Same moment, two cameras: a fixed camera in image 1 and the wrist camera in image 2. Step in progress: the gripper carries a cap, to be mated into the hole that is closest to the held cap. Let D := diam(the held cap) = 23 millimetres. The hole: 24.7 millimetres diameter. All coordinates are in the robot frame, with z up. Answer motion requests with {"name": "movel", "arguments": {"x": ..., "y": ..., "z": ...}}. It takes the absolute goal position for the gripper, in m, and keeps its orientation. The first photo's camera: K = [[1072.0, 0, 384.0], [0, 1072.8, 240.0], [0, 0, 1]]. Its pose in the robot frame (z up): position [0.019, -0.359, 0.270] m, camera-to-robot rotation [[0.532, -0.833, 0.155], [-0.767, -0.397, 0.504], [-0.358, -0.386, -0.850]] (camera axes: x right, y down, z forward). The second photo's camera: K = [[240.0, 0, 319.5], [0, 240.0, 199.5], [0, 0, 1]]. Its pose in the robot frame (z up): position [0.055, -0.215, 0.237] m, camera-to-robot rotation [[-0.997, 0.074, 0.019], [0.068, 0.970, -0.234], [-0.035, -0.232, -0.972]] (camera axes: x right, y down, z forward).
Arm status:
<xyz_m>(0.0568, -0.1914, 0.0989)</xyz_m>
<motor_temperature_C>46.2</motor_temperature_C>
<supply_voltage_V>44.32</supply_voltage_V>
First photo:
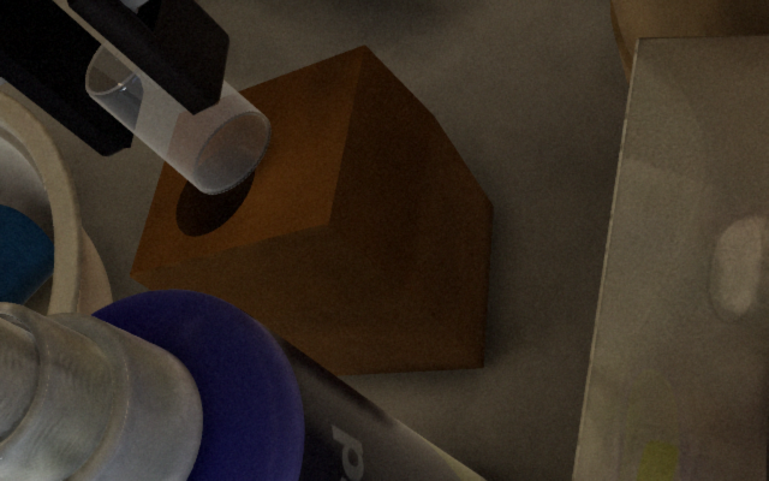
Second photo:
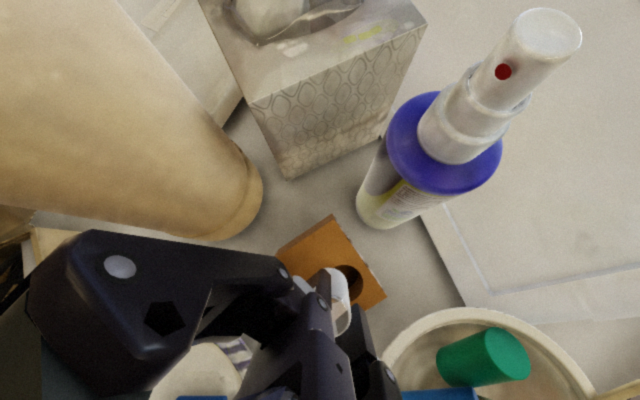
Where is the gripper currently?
(0.0568, -0.1914, 0.0989)
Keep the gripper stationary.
{"name": "movel", "arguments": {"x": 0.0568, "y": -0.1914, "z": 0.0989}}
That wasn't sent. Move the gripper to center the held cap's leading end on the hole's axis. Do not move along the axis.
{"name": "movel", "arguments": {"x": 0.0474, "y": -0.1909, "z": 0.0987}}
